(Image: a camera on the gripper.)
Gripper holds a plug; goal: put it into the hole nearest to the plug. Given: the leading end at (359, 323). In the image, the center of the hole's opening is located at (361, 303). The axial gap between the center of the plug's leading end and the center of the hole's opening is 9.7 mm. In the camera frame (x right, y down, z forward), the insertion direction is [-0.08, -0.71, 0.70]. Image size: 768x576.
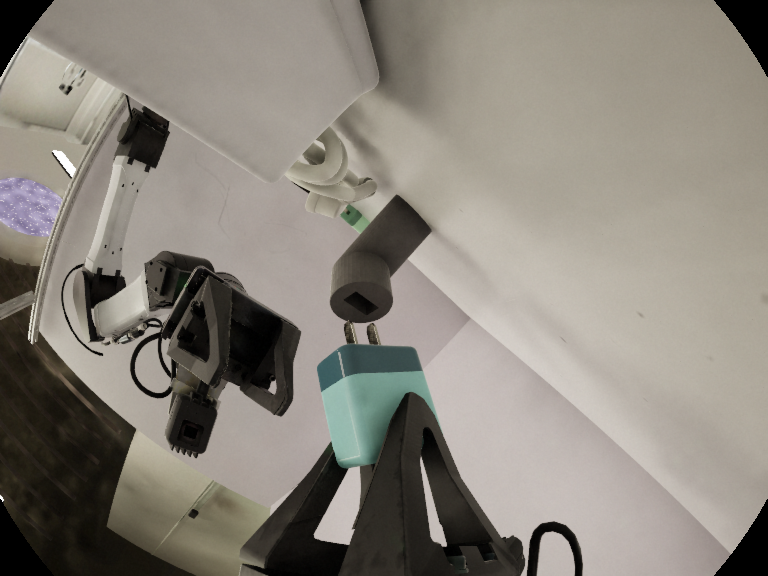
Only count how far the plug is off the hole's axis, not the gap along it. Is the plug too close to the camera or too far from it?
Too far
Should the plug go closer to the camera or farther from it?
Closer
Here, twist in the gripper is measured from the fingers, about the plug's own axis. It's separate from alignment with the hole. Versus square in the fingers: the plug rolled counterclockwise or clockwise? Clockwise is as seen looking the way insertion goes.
counterclockwise
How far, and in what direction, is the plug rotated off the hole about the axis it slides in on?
14 degrees counterclockwise
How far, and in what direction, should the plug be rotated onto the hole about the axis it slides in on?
14 degrees clockwise
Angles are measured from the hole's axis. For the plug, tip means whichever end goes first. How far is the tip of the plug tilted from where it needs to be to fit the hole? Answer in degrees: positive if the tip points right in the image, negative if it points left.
-11°
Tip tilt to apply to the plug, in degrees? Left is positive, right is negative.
-11°
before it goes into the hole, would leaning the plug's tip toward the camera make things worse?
yes
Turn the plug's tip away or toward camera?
away
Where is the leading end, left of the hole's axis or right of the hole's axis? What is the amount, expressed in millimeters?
1 mm left
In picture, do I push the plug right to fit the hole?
Yes
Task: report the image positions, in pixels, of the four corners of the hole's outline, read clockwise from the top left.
(343, 299), (356, 291), (379, 307), (366, 315)
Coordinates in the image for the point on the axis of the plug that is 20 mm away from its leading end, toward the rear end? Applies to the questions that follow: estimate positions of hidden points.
(369, 364)
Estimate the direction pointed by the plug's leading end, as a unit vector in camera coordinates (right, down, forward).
[-0.25, -0.83, 0.50]
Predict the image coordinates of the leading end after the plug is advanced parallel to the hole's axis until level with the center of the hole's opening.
(358, 307)
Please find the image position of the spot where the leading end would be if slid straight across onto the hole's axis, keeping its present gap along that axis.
(362, 320)
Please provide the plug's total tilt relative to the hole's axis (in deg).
16
